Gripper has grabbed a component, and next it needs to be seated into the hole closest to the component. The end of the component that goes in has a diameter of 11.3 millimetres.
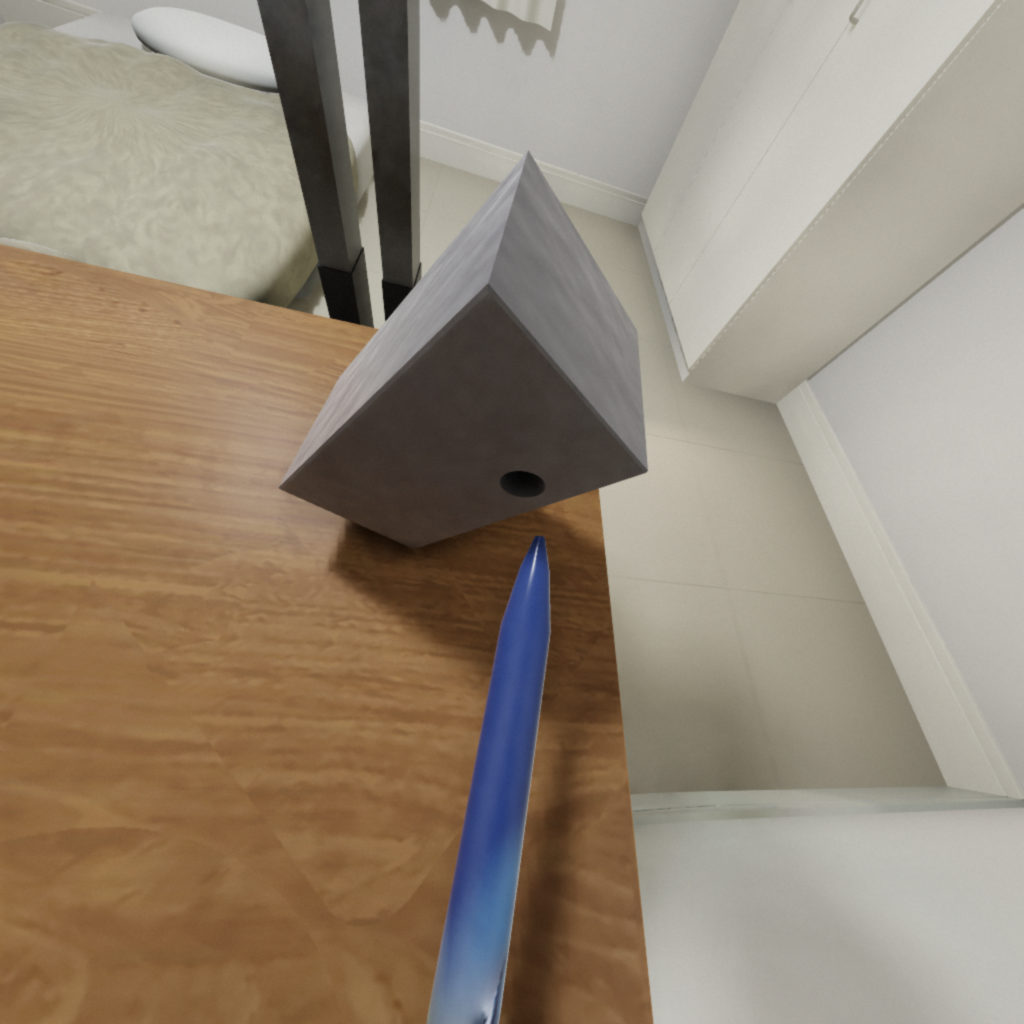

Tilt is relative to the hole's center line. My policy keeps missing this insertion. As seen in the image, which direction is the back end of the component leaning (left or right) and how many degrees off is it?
Left, 2.7 degrees

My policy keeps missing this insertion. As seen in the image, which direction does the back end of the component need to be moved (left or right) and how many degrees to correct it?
Right, 2.7 degrees

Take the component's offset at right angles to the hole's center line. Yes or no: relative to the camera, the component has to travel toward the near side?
No

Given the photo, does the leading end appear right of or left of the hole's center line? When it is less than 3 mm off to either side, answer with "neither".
right

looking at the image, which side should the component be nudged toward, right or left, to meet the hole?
left

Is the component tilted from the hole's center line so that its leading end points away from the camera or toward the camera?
toward

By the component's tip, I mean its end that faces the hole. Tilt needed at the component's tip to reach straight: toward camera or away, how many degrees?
Away, 12.9°

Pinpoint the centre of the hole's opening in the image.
(522, 484)

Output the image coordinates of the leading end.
(539, 537)

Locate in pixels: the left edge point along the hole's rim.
(499, 482)

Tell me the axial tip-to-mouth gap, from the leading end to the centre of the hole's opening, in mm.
16.0 mm

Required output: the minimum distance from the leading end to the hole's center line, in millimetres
6.5 mm
